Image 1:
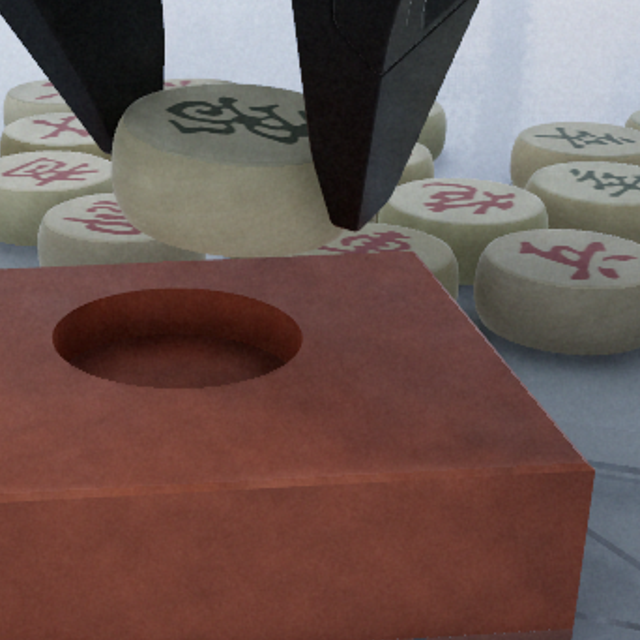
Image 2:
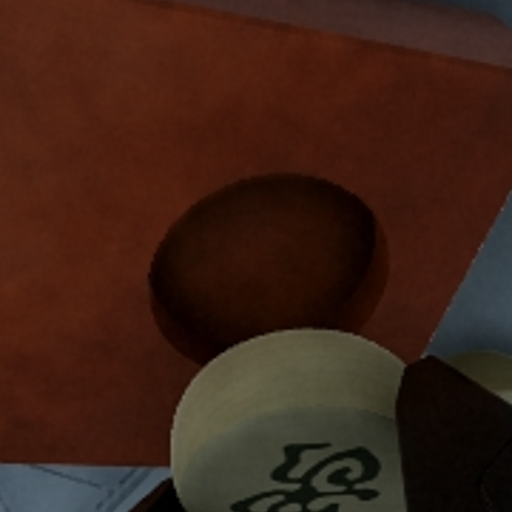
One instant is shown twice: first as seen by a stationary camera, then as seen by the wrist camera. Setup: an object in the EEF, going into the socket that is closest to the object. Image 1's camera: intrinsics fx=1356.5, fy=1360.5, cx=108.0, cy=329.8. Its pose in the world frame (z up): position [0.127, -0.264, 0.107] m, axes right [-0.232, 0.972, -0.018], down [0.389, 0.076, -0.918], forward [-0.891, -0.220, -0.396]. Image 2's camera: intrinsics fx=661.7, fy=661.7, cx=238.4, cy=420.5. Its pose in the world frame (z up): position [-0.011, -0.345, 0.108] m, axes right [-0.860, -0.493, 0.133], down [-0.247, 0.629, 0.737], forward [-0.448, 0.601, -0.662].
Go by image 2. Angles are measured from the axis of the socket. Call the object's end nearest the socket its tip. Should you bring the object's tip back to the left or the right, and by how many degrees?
The left, 6°
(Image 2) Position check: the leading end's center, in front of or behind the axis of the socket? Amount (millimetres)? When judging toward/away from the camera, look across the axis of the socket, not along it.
behind, 9 mm
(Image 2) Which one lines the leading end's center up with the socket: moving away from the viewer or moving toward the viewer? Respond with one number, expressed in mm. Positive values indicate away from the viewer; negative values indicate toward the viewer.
-9
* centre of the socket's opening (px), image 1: (176, 334)
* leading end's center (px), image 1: (234, 207)
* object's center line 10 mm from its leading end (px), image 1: (239, 143)
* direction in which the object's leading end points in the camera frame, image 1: [-0.03, 0.88, 0.48]
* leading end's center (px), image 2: (297, 416)
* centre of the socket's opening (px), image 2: (270, 288)
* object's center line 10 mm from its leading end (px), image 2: (304, 471)
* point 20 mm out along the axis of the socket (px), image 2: (294, 379)
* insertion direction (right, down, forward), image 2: [-0.13, -0.74, 0.66]
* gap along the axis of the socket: 18 mm
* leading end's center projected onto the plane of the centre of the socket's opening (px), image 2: (276, 334)
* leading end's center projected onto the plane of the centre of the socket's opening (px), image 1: (232, 322)
